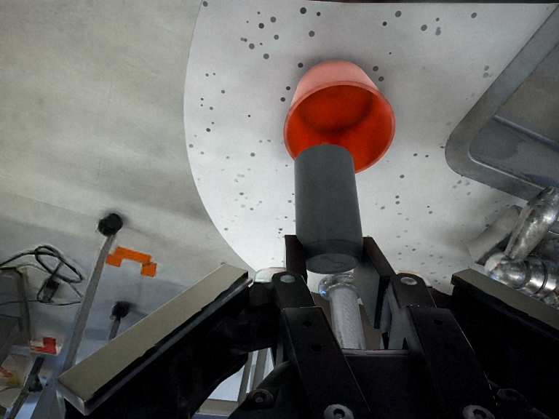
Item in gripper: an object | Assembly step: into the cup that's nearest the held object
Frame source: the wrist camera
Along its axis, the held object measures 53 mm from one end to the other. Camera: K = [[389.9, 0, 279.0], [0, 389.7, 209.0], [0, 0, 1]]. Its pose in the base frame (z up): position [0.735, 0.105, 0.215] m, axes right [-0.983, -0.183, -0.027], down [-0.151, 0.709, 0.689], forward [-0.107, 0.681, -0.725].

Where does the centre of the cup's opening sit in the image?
[338, 134]
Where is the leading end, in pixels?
[323, 160]
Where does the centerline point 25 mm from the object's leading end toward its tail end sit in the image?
[326, 205]
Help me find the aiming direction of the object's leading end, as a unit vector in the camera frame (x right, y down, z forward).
[0.00, -0.86, 0.51]
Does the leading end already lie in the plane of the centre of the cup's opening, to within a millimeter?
no
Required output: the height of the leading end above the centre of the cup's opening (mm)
22.4
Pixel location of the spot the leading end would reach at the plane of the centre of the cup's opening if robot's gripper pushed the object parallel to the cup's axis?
[320, 134]
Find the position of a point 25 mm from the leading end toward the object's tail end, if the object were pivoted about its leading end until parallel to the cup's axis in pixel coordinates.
[326, 194]
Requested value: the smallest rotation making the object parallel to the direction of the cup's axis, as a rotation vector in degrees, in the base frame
[15, 5, 0]
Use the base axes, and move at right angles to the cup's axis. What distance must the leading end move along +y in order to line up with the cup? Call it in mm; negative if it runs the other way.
-1.9
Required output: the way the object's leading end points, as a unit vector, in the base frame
[0.08, -0.26, -0.96]
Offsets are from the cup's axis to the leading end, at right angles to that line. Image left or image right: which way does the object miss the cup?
Image left
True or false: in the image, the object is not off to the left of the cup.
False
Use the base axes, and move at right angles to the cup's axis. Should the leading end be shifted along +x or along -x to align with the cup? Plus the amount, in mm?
9.1 mm -x
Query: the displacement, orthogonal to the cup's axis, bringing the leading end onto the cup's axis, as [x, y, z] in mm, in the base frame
[-9.1, -1.9, 0.0]
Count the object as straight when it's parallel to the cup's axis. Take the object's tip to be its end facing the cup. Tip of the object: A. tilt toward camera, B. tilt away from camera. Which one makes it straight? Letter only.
B
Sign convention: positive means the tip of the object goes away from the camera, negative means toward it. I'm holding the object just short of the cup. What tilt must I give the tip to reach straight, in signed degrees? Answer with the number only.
16
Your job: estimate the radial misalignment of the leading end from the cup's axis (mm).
9.3
